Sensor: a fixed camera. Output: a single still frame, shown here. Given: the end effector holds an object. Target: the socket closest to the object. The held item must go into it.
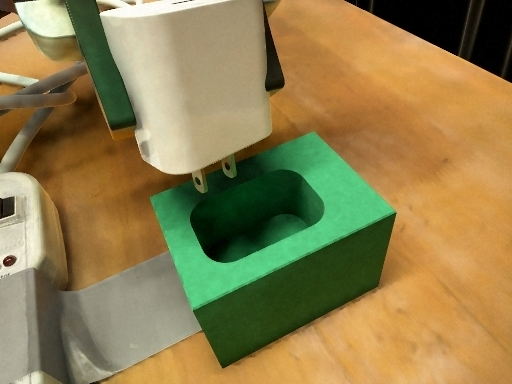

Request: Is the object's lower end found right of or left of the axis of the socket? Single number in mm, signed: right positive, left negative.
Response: -12
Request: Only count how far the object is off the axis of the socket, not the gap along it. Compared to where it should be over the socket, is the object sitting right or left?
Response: left
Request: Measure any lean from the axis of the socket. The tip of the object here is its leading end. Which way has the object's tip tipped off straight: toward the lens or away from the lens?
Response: Toward the lens, by 13.1°.
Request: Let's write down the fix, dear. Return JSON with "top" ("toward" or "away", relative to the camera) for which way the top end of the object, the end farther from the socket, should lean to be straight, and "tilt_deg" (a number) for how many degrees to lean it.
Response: {"top": "toward", "tilt_deg": 13.1}
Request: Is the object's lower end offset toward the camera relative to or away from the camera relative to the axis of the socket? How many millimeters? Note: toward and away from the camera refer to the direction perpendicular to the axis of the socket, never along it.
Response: 8 mm away
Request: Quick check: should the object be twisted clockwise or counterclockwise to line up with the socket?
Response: clockwise
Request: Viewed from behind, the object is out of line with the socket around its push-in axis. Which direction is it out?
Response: Counterclockwise
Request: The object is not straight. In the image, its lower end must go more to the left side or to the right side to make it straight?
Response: right
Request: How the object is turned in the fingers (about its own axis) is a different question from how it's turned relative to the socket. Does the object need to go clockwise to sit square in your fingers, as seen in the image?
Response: Yes
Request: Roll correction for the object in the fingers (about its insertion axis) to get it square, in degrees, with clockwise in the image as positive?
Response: 17.2°
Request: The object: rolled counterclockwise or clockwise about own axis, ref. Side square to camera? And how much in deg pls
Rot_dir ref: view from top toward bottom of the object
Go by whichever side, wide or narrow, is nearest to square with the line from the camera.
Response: 32.0° counterclockwise
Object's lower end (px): (216, 183)
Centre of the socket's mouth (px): (256, 211)
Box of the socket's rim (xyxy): [190, 169, 323, 262]
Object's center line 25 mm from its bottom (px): (204, 116)
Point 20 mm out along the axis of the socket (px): (249, 171)
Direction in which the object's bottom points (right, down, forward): [0.09, 0.83, 0.54]
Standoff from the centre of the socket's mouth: 11 mm
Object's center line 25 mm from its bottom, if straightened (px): (201, 126)
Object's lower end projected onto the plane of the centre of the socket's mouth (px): (221, 203)
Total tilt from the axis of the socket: 13.5°
